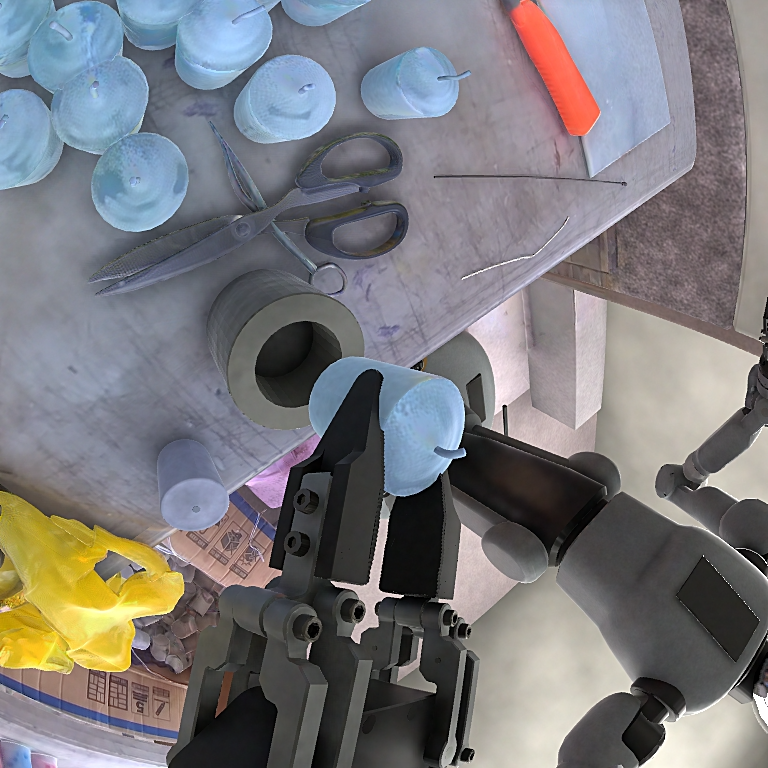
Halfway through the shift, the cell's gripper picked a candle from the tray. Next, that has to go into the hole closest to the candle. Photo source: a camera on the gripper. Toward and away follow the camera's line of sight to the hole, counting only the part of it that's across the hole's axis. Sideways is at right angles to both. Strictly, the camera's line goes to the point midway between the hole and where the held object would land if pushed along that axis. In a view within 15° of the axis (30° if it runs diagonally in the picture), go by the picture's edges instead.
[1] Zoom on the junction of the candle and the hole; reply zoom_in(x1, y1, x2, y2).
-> zoom_in(210, 210, 550, 550)
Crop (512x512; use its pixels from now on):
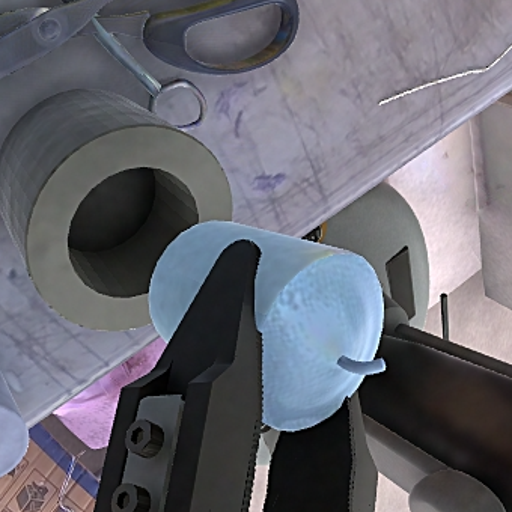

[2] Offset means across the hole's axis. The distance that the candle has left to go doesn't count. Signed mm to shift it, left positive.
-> 3.7 mm

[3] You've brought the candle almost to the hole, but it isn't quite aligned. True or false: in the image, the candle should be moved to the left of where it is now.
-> True

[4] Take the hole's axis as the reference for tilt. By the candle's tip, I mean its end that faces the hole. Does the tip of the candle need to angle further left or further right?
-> Further right

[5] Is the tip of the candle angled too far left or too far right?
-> Too far left

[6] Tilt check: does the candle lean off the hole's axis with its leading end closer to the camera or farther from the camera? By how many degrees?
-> 2.4 degrees farther

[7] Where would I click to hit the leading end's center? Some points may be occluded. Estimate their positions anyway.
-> (204, 286)

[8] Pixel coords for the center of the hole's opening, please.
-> (135, 235)

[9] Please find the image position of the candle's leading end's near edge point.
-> (164, 244)

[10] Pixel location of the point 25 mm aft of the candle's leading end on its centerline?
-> (272, 319)

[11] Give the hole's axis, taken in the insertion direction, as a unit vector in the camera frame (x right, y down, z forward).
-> [-0.53, -0.43, 0.73]

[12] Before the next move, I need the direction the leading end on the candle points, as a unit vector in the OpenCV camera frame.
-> [-0.64, -0.26, 0.72]

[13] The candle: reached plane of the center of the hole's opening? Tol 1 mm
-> no

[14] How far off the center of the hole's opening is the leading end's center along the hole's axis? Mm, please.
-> 36.2 mm

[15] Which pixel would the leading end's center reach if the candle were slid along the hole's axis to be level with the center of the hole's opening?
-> (147, 229)

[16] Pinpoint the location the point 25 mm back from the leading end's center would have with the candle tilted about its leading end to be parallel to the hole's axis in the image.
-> (259, 339)

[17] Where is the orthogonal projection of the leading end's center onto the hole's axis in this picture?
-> (190, 293)
